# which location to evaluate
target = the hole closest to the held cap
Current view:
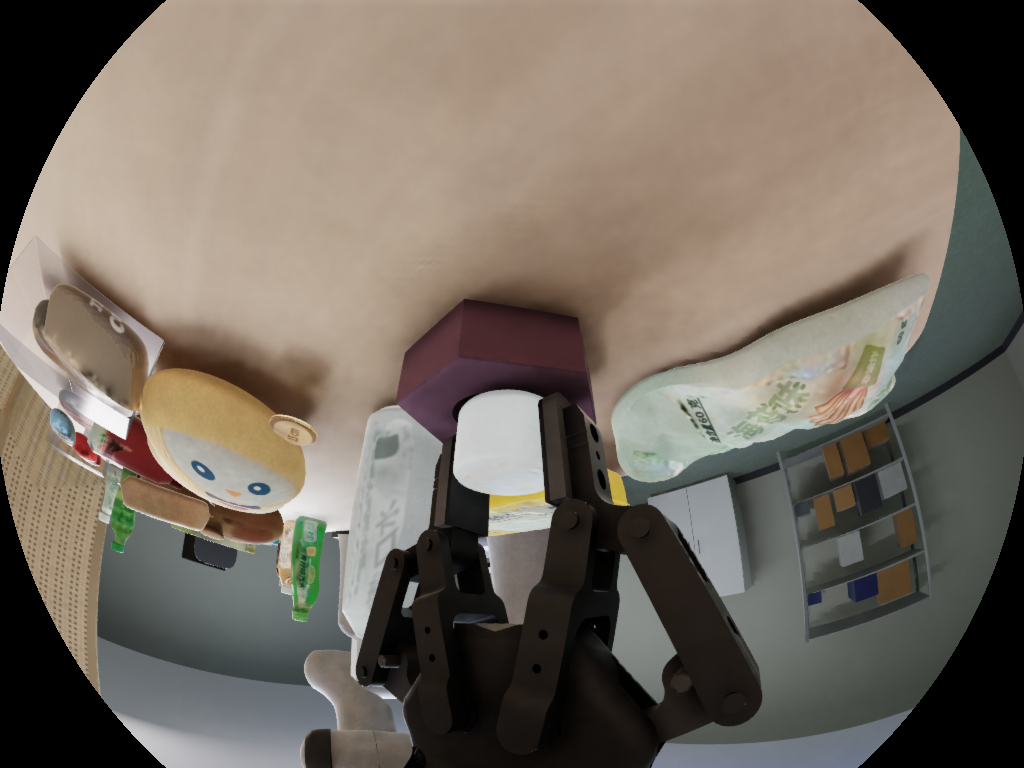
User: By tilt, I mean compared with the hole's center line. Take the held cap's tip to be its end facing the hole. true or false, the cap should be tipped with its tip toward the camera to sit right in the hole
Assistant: true
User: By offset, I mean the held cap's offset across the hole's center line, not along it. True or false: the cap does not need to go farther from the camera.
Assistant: False
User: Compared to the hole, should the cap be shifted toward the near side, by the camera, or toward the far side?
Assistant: Toward the far side, 6.2 mm.
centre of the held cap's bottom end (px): (508, 417)
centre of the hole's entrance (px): (500, 416)
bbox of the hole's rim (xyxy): [452, 391, 549, 435]
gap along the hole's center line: 3.6 mm
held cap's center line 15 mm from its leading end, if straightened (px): (508, 454)
